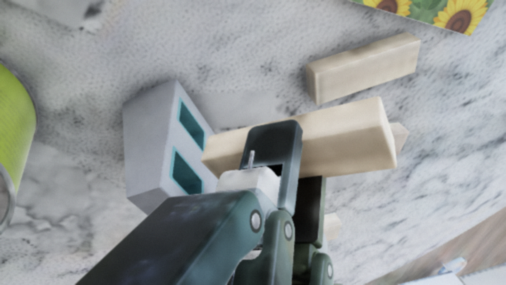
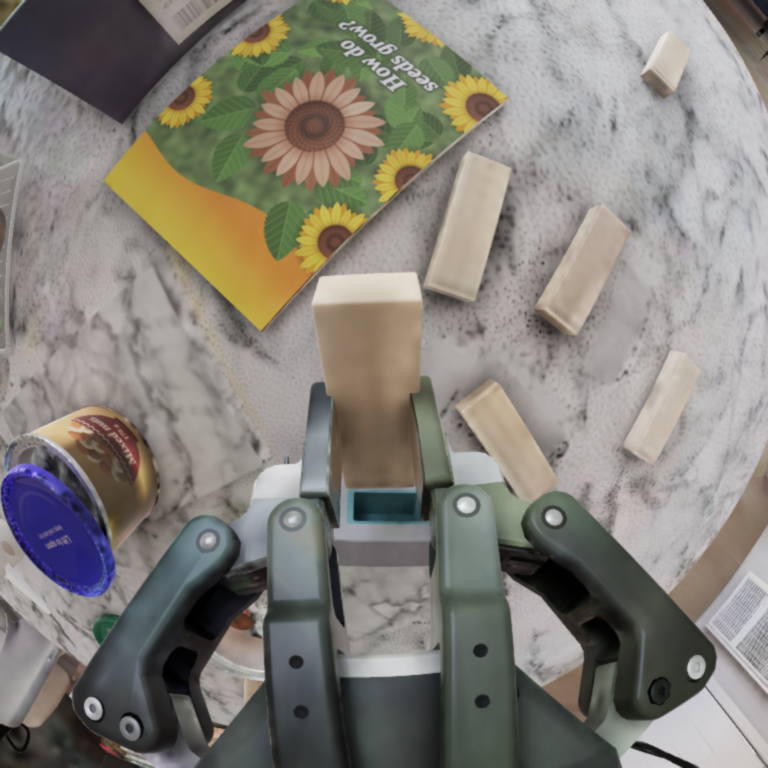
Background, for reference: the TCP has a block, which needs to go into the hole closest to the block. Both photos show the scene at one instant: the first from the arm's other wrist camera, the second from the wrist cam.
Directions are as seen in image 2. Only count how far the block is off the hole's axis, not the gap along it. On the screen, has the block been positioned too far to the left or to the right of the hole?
It has been positioned too far to the left.

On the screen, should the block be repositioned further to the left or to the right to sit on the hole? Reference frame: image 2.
It should be repositioned further to the right.

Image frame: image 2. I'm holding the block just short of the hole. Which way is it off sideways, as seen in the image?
Left.

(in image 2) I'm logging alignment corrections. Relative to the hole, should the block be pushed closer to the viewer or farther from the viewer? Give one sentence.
It should be pushed farther from the viewer.

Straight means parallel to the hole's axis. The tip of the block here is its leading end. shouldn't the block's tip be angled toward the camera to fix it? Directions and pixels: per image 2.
yes

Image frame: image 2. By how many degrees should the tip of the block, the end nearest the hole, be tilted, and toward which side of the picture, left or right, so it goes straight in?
5° to the left

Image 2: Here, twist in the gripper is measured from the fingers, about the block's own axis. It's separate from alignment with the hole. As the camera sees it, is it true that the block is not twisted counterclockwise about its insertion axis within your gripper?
Yes

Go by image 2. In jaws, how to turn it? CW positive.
-2°
